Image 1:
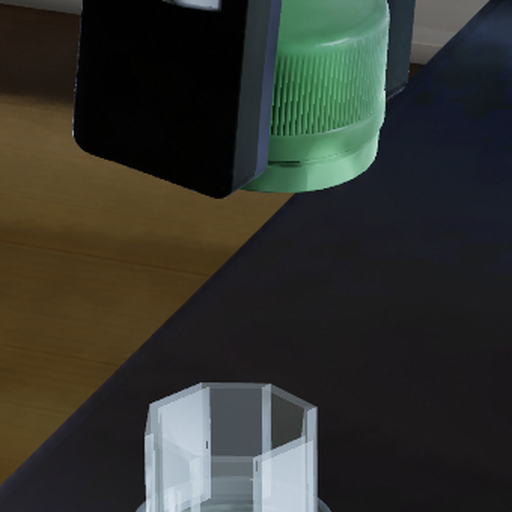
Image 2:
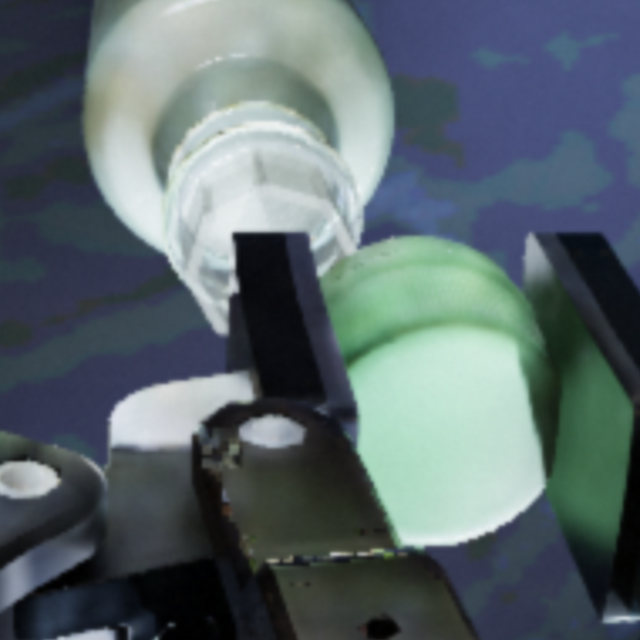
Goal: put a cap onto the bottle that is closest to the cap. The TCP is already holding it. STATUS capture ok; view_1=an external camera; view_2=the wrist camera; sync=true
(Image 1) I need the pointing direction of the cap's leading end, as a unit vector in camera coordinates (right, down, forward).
[-0.02, 0.86, 0.51]
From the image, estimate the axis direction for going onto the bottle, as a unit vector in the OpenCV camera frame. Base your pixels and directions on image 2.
[-0.02, -0.29, 0.96]
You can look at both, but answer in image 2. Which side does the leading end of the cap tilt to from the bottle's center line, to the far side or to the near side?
Near side
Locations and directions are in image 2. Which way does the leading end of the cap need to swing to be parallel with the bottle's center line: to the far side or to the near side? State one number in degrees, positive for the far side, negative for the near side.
5
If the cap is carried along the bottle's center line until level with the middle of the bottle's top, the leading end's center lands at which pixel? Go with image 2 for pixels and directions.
(370, 250)
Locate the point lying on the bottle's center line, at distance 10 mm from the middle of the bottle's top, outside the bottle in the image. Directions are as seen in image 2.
(279, 297)
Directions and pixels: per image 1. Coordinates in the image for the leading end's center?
(267, 143)
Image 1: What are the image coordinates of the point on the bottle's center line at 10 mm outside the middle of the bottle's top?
(229, 344)
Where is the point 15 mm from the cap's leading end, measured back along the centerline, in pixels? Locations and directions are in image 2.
(433, 420)
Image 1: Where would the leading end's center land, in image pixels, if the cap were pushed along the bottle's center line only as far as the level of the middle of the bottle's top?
(269, 378)
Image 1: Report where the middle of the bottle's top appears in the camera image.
(231, 421)
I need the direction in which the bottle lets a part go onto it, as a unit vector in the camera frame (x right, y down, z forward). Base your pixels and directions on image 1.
[0.05, 0.88, 0.47]
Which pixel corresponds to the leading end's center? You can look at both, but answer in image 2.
(408, 348)
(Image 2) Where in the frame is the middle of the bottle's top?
(272, 267)
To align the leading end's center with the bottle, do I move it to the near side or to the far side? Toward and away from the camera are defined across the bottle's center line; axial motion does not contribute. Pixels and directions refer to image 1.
Near side
